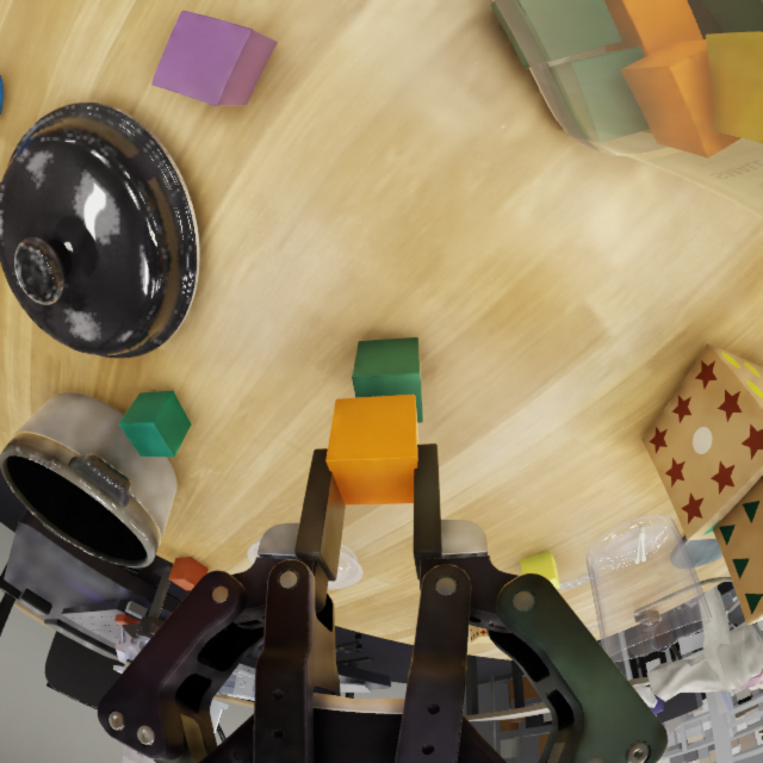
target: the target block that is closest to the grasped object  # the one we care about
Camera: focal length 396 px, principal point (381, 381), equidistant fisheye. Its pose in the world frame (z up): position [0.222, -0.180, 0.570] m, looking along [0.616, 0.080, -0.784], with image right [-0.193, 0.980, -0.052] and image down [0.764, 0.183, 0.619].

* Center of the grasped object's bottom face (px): (379, 422)
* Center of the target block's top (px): (388, 401)
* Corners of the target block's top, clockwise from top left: (350, 377), (420, 373), (423, 423), (360, 426)
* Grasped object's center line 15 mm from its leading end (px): (377, 457)
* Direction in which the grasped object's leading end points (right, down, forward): [0.04, -0.68, 0.73]
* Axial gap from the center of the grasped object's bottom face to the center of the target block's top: 16.4 mm
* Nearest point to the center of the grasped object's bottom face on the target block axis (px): (387, 431)
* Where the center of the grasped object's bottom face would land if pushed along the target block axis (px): (381, 392)
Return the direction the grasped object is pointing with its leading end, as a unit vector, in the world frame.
[-0.08, -0.03, -1.00]
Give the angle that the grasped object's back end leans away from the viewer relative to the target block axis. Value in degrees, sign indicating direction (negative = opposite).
5
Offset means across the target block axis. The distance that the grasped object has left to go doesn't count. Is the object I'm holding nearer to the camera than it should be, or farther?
It's nearer than it should be.
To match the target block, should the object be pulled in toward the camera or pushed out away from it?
Pushed out
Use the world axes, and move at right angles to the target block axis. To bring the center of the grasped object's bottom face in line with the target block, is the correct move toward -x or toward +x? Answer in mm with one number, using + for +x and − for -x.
4.0
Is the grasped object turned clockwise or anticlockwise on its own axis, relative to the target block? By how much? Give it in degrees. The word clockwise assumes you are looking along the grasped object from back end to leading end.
0°
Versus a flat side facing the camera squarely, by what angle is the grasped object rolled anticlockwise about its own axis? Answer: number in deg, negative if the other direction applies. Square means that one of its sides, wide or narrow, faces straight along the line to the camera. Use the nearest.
9
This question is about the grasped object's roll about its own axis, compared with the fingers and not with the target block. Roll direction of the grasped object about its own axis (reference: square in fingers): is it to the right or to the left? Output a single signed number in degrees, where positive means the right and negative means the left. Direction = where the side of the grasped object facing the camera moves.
0
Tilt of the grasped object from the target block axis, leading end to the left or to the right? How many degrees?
1° left
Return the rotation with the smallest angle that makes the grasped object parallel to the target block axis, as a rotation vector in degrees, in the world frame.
[2, -4, 0]
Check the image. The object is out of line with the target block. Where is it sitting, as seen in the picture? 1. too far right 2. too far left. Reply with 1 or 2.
2
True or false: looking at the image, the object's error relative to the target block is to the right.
False
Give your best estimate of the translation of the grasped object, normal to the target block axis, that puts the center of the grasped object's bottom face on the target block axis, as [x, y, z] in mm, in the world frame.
[4.0, 3.5, 0.0]
